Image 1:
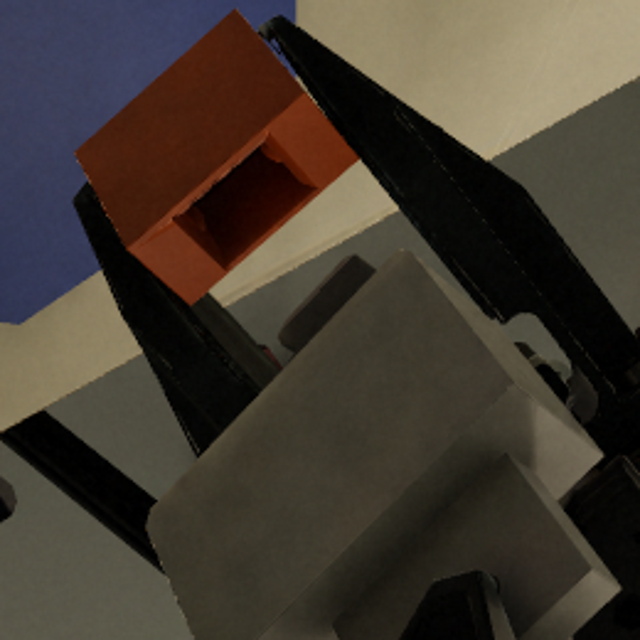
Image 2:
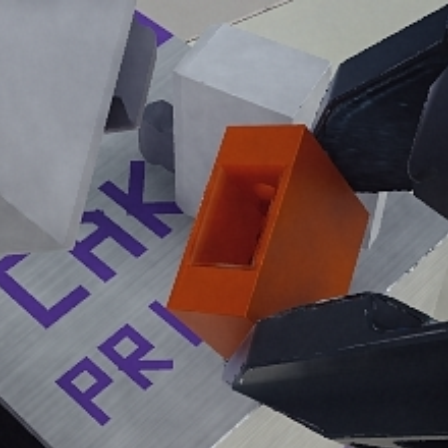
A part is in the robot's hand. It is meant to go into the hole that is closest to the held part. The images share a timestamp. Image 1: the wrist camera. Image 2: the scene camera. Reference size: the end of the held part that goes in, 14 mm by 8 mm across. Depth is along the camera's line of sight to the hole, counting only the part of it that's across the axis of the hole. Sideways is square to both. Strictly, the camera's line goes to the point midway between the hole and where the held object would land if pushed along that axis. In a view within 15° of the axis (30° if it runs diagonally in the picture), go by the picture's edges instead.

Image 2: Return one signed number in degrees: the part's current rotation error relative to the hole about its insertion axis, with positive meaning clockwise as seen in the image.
-7
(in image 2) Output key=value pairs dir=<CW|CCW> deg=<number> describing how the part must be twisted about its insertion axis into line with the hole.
dir=CW deg=7
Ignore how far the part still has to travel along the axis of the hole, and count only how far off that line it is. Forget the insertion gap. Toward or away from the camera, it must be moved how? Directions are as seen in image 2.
Toward the camera
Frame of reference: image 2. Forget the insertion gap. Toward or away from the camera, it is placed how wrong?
Too far away from the camera
